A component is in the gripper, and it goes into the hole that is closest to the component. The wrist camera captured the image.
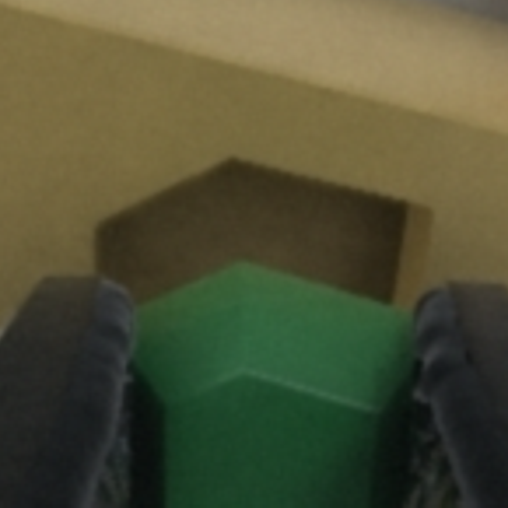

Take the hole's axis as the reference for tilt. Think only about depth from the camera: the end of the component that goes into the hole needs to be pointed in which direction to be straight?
Toward the camera

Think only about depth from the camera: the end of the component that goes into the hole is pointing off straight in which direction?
Away from the camera

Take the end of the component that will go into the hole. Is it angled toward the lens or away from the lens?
Away from the lens

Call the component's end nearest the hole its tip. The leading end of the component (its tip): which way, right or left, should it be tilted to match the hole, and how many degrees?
Left, 4°

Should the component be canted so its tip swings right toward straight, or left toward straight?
Left
